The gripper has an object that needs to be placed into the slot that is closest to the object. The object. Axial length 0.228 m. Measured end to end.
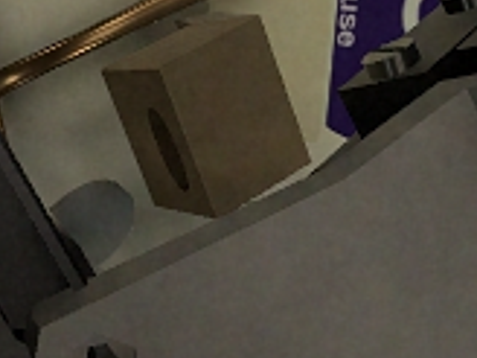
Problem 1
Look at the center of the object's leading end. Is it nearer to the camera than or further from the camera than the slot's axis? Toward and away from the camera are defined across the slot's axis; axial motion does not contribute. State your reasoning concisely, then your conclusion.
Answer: Leading end at (127, 196), slot at (168, 149)
Gap along the axis ≈ 9.5 mm
Pushed straight in, it lands at (161, 176)
Its miss has a component of 19.1 px further from the camera
Scale that way ≈ 2.07 px/mm
Offset = 19.1 / 2.07 = 9.2 mm
Answer: Further
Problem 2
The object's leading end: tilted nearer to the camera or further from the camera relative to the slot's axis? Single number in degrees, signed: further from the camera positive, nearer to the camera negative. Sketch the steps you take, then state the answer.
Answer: Leading end at (127, 196)
10 mm back along its center line: (93, 221)
If it were straight, that would be at (90, 217)
The difference has a component of 0.8 px nearer to the camera
At about 1.68 px/mm, that's 0.8 / 1.68 = 0.5 mm
Its rear end leans asin(0.5 / 10) = 3° that way, so its leading end points further from the camera
Answer: +3
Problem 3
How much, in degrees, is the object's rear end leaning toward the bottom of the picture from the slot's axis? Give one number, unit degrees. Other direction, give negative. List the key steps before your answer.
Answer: Leading end at (127, 196)
10 mm back along its center line: (93, 221)
If it were straight, that would be at (90, 217)
The difference has a component of 4.7 px toward the bottom of the picture
At about 4.74 px/mm, that's 4.7 / 4.74 = 1.0 mm
Its rear end leans asin(1.0 / 10) = 6° that way, so its leading end points toward the top of the picture
Answer: +6
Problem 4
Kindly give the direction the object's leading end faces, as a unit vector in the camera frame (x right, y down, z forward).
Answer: [0.75, -0.49, 0.45]
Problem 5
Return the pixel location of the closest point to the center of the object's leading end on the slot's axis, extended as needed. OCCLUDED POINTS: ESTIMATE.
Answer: (132, 169)
